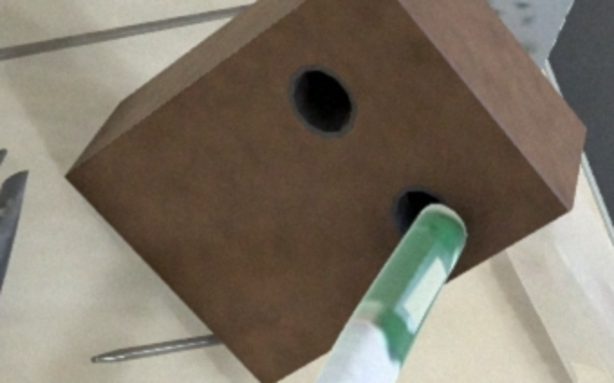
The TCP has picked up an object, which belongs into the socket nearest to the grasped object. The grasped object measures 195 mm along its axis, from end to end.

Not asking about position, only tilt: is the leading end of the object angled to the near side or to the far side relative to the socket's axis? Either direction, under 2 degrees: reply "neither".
Near side
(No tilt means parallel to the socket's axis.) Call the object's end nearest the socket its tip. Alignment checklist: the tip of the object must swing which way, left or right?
left
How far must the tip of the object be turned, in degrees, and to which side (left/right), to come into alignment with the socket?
8 degrees, left
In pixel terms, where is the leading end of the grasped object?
(443, 227)
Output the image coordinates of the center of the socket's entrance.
(423, 220)
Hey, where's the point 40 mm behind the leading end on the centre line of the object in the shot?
(370, 357)
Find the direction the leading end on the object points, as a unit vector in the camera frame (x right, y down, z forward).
[0.32, -0.57, 0.76]
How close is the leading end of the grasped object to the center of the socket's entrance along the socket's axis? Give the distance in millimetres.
2.1 mm
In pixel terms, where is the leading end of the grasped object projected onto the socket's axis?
(421, 225)
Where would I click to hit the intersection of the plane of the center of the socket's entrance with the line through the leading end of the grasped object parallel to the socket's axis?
(445, 222)
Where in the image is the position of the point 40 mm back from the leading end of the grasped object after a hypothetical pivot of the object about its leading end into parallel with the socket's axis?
(406, 349)
